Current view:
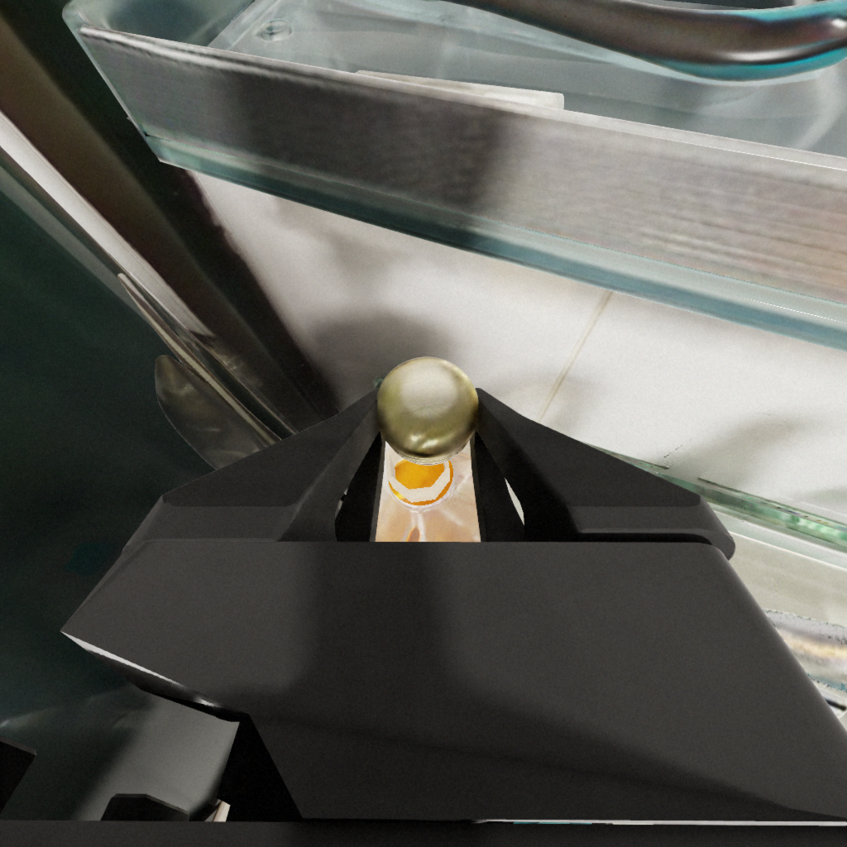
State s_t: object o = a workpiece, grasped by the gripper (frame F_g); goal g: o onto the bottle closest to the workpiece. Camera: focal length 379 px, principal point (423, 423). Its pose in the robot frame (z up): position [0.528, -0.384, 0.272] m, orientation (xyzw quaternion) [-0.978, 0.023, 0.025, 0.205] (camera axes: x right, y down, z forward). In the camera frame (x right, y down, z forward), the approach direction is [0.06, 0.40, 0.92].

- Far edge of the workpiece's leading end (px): (420, 375)
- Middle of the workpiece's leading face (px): (427, 419)
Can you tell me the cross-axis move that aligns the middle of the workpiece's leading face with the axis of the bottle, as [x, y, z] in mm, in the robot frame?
[-4.9, -7.1, 0.0]
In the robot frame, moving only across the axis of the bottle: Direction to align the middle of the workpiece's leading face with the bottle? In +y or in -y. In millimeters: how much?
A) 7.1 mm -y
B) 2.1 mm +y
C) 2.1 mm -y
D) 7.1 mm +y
A
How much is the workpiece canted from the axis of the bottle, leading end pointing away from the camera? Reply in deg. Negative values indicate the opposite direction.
15
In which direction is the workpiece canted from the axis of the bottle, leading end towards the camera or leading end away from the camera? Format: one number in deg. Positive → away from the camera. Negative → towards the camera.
15
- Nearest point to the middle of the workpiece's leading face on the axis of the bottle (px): (412, 441)
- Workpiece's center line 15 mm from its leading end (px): (428, 409)
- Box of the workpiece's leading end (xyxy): [382, 375, 473, 465]
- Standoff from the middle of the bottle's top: 19.4 mm
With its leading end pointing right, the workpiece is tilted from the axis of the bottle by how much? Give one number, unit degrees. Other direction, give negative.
-1
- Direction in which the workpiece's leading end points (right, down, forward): [0.00, 0.16, 0.99]
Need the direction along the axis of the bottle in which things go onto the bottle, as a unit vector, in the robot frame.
[0.00, 0.00, -1.00]
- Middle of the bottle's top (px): (417, 460)
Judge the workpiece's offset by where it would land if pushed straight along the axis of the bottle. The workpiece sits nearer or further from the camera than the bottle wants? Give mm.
Further, 6.4 mm.
